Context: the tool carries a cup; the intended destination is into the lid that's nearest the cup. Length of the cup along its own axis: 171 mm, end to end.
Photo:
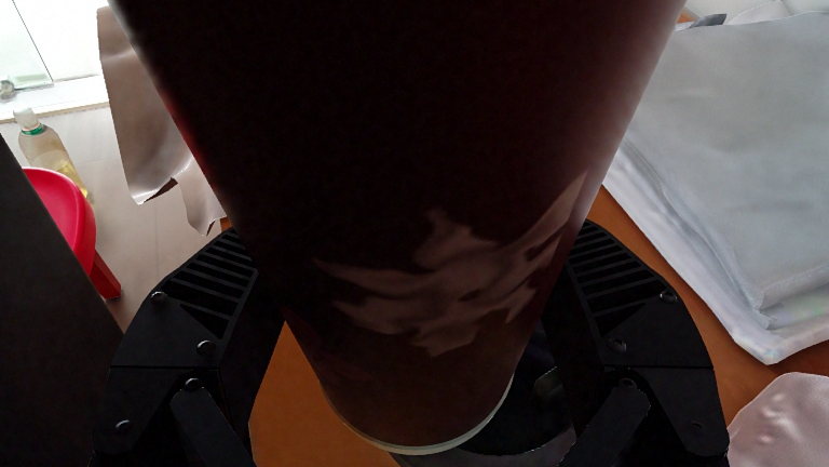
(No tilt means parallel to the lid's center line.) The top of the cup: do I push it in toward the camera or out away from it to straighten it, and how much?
Out away from the camera, 8 degrees
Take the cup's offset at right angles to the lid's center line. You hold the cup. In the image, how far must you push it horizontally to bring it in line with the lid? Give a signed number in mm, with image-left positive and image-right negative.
-26.0 mm
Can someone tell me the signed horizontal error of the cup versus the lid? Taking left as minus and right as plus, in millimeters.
-26.0 mm
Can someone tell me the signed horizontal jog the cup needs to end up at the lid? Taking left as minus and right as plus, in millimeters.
+26.0 mm
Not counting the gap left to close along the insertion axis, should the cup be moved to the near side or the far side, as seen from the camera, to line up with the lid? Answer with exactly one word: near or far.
far
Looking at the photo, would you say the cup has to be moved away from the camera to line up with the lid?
Yes
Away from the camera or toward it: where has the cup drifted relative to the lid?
Toward it
